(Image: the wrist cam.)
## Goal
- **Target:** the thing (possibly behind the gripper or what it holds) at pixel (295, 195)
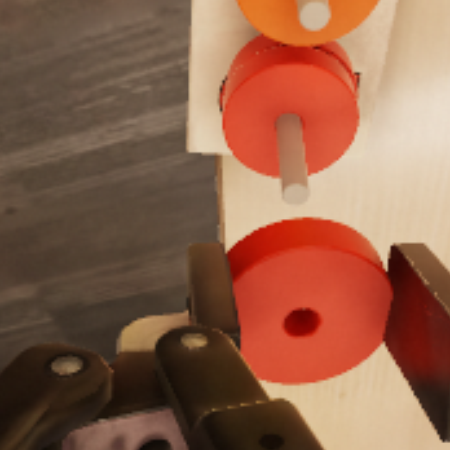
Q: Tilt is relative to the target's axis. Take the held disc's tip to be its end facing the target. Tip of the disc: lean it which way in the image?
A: Right
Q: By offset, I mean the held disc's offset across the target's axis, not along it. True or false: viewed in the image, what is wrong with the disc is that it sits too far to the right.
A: False
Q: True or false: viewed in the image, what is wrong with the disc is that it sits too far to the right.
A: False
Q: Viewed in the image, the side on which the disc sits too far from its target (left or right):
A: Left
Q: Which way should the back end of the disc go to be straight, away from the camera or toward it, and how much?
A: Away from the camera, 4 degrees.
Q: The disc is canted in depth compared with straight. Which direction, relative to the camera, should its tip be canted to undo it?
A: Toward the camera
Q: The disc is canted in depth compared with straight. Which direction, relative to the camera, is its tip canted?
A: Away from the camera
